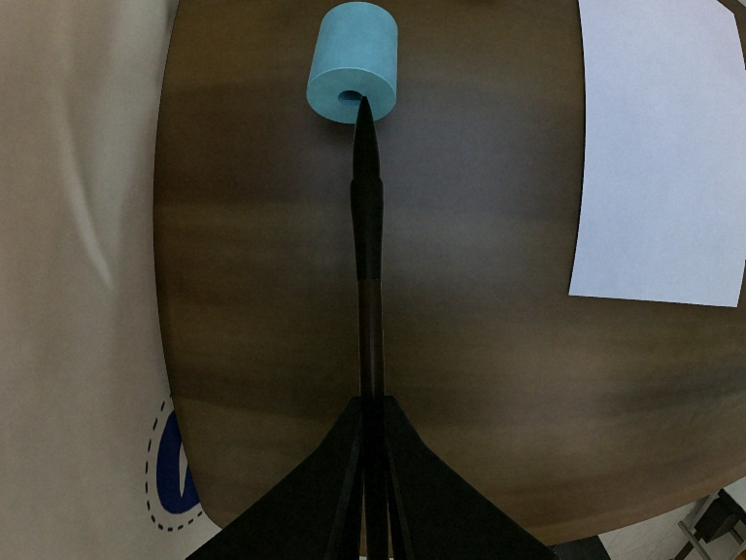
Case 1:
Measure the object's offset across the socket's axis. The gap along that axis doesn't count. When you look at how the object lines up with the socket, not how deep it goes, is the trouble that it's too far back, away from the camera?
No

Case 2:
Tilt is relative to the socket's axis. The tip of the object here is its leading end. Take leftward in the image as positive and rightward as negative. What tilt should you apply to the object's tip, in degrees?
-5°

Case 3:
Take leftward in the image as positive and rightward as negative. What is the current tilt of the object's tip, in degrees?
5°

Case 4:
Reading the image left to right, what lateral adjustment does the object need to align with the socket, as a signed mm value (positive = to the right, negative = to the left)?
-5.3 mm
